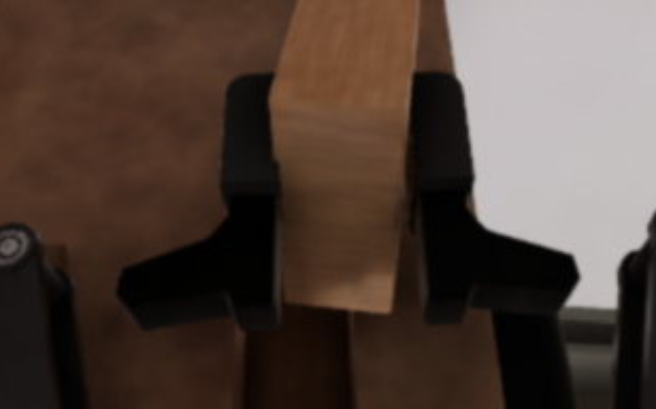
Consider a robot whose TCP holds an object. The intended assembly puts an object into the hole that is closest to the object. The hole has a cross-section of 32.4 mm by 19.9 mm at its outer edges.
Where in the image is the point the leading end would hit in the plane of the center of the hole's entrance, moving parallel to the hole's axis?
(348, 259)
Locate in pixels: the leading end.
(349, 235)
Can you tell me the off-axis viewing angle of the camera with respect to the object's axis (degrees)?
37
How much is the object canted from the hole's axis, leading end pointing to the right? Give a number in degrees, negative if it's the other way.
1
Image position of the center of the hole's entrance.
(294, 325)
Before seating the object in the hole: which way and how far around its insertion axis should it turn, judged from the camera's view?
counterclockwise 10°
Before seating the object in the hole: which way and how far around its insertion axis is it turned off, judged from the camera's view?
clockwise 10°
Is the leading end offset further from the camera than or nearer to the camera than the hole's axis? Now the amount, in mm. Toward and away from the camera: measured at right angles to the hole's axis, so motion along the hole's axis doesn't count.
12.0 mm further
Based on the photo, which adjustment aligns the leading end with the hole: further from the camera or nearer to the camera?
nearer
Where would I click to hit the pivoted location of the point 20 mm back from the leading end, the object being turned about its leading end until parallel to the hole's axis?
(353, 174)
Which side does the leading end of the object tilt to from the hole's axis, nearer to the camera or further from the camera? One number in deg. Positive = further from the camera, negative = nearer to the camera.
-11
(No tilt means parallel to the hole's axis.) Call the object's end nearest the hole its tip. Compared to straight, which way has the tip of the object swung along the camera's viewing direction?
Toward the camera
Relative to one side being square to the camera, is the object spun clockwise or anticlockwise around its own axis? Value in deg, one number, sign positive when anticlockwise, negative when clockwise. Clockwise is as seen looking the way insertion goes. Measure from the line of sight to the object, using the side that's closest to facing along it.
-7
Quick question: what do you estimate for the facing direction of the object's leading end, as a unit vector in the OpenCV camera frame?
[-0.02, 0.75, 0.66]
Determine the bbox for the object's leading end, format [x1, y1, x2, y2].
[283, 165, 406, 316]
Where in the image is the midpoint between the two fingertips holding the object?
(344, 85)
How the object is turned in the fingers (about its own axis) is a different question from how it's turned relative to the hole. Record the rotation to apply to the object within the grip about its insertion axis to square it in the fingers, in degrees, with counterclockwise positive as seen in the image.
+9°
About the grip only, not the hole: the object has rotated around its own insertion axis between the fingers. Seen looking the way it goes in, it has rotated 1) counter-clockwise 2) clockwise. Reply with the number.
2
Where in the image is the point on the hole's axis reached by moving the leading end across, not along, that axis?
(293, 303)
